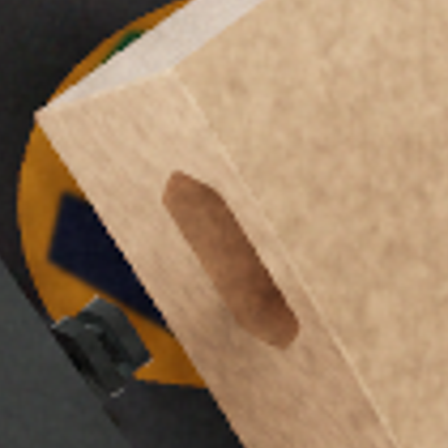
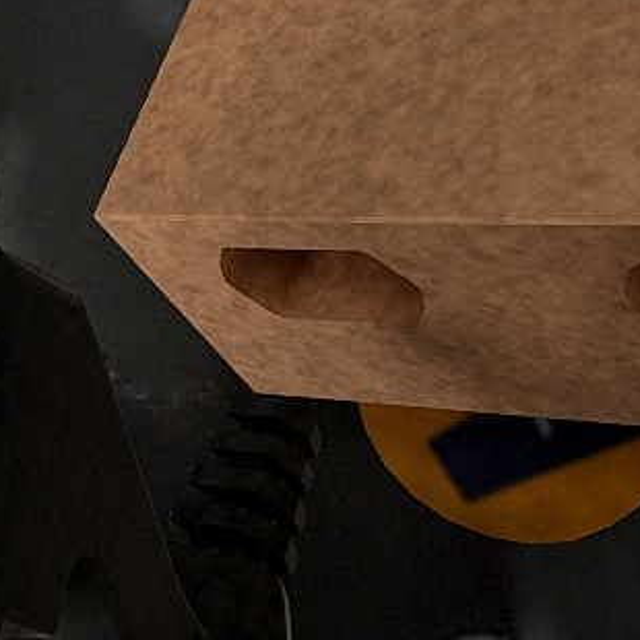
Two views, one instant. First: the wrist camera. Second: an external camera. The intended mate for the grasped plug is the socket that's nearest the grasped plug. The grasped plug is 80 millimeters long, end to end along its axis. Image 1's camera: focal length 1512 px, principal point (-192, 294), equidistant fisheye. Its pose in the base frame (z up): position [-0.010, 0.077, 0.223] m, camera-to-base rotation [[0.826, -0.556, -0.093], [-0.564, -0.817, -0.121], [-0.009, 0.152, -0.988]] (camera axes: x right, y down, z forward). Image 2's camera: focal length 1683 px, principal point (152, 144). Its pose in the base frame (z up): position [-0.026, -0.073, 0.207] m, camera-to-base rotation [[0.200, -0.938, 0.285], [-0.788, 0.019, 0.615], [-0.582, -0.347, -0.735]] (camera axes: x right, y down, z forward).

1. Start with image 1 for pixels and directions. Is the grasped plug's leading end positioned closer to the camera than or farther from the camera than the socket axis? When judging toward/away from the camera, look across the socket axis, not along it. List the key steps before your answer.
Image 1: leading end at (120, 331), socket at (230, 262)
Image 2: leading end at (276, 417), socket at (319, 286)
Let g be the gap along the axis, d the offset away from image 1's camera, and s the offset downward in image 1
s ≈ -1.7 mm
In image 1 it looks 15.2 mm out along the axis: 0.91 g + 0.41 d = 15.2
In image 2 it looks 0.5 mm across the axis (right is positive): 0.79 d + 0.61 s = 0.5
Solving: g = 15.8 mm, d = 1.9 mm
So: farther

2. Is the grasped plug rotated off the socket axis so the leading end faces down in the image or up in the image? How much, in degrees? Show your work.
Leading end at (120, 331)
10 mm back along its center line: (56, 383)
If it were straight, that would be at (55, 382)
The difference has a component of 0.8 px down in the image
At about 8.66 px/mm, that's 0.8 / 8.66 = 0.1 mm
Its rear end leans asin(0.1 / 10) = 1° that way, so its leading end points up in the image
So: up, 1 deg

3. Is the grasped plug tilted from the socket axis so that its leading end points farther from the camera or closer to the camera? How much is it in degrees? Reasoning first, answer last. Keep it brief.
Leading end at (120, 331)
10 mm back along its center line: (56, 383)
If it were straight, that would be at (55, 382)
The difference has a component of 0.1 px closer to the camera
At about 2.46 px/mm, that's 0.1 / 2.46 = 0.0 mm
Its rear end leans asin(0.0 / 10) = 0° that way
So: 0 deg
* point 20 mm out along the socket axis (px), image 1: (106, 361)
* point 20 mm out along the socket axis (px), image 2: (262, 441)
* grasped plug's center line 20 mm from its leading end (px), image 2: (216, 584)
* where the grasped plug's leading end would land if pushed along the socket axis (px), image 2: (320, 297)
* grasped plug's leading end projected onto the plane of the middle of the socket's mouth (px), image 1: (216, 255)

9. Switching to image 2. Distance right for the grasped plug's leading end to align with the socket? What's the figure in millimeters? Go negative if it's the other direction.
-0.5

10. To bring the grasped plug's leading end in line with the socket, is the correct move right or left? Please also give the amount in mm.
left, 0.5 mm
